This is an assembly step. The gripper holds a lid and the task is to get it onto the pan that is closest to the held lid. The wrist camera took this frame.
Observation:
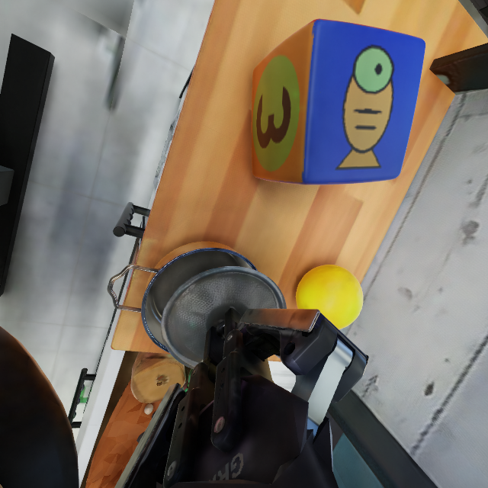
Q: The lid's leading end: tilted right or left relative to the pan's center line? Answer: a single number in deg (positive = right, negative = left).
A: 8
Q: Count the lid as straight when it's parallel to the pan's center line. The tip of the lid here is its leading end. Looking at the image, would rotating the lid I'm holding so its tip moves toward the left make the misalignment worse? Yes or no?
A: No
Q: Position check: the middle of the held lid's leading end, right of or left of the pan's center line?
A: right
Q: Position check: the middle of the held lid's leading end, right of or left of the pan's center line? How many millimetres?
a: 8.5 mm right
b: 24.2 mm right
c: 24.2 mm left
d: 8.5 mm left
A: a
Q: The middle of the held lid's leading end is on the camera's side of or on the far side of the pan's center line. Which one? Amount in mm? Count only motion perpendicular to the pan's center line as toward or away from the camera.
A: far side, 13.1 mm
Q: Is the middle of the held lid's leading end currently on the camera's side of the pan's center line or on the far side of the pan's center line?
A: far side
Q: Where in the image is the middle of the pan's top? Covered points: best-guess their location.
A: [207, 306]
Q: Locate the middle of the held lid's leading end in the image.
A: [226, 322]
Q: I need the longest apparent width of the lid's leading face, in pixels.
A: 127 px
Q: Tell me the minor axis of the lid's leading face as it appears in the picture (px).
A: 102 px
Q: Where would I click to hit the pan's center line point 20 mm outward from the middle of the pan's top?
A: [213, 320]
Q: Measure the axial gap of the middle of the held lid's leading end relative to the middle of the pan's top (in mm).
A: 11.5 mm
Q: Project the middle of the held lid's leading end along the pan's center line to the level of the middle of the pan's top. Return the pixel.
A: [222, 313]
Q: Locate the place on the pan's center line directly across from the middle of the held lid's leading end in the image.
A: [211, 314]
